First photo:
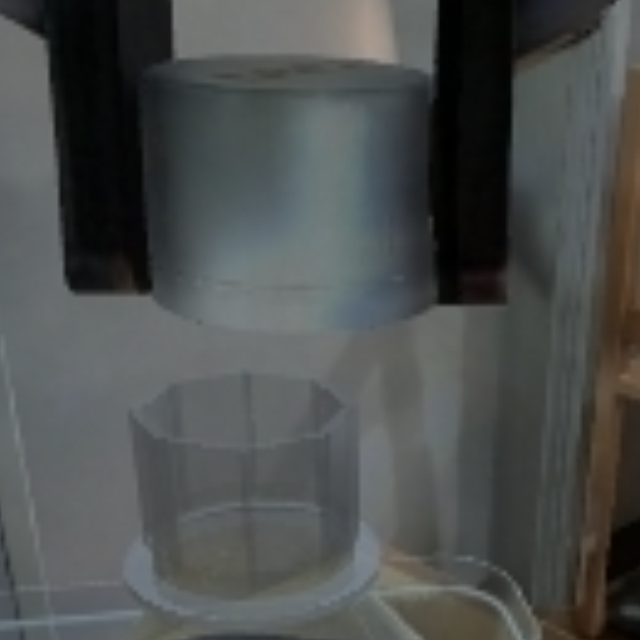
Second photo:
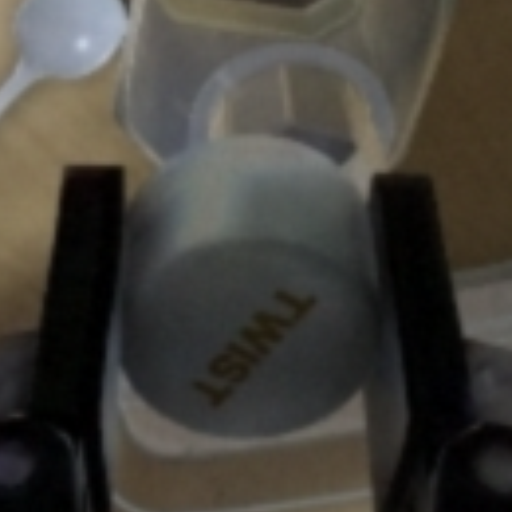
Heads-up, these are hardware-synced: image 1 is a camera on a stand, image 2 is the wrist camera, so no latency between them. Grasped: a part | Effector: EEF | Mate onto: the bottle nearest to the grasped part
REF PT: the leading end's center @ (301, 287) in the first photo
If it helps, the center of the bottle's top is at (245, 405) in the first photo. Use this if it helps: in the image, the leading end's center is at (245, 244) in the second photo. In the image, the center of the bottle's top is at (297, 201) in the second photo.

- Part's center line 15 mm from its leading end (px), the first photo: (295, 141)
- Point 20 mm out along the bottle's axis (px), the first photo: (233, 232)
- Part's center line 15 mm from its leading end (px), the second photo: (247, 313)
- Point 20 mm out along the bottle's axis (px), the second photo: (306, 283)
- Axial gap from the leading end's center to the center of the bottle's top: 0.0150 m
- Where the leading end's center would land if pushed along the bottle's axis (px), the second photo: (244, 185)
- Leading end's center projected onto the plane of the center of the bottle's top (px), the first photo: (306, 415)

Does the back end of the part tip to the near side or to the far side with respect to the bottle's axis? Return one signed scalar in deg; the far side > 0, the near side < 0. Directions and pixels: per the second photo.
-1

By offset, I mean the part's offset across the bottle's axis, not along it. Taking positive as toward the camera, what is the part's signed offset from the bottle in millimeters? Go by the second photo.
+3.3 mm

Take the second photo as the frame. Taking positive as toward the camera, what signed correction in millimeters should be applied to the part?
-3.3 mm

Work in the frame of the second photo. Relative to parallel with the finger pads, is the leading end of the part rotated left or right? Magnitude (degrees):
1° right

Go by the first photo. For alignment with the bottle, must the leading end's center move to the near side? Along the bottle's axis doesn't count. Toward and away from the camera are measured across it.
No

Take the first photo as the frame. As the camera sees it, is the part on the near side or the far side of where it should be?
the near side
